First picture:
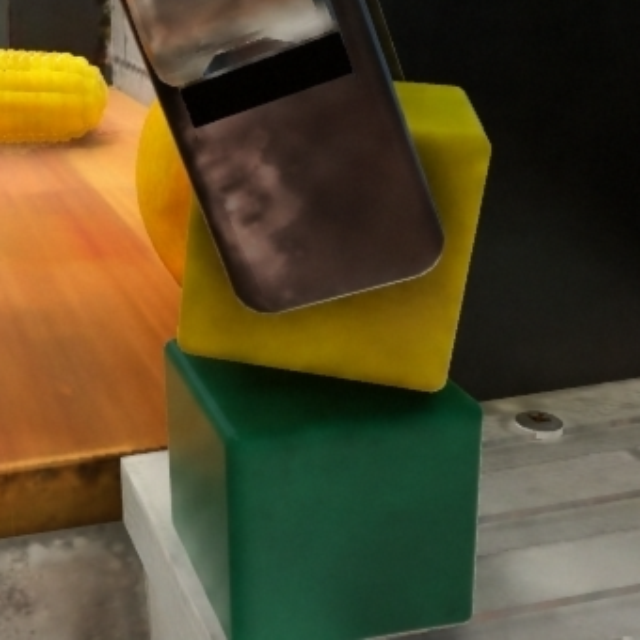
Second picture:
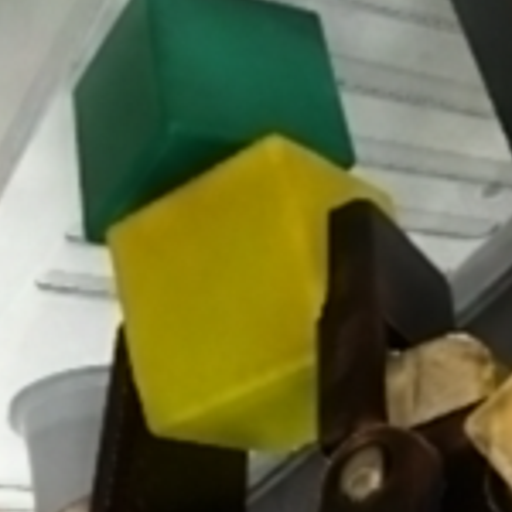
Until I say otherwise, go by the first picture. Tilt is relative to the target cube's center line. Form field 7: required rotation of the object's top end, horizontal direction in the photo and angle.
Left, 6°

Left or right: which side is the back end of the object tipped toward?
Right

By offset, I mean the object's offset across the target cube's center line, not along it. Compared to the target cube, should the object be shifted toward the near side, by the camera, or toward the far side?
Toward the near side, 5.0 mm.

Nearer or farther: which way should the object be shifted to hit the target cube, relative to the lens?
Nearer

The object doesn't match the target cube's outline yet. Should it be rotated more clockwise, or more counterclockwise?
It should be rotated more counterclockwise.

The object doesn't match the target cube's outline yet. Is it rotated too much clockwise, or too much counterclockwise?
It's rotated too much clockwise.

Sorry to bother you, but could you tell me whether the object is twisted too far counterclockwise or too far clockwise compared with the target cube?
Clockwise
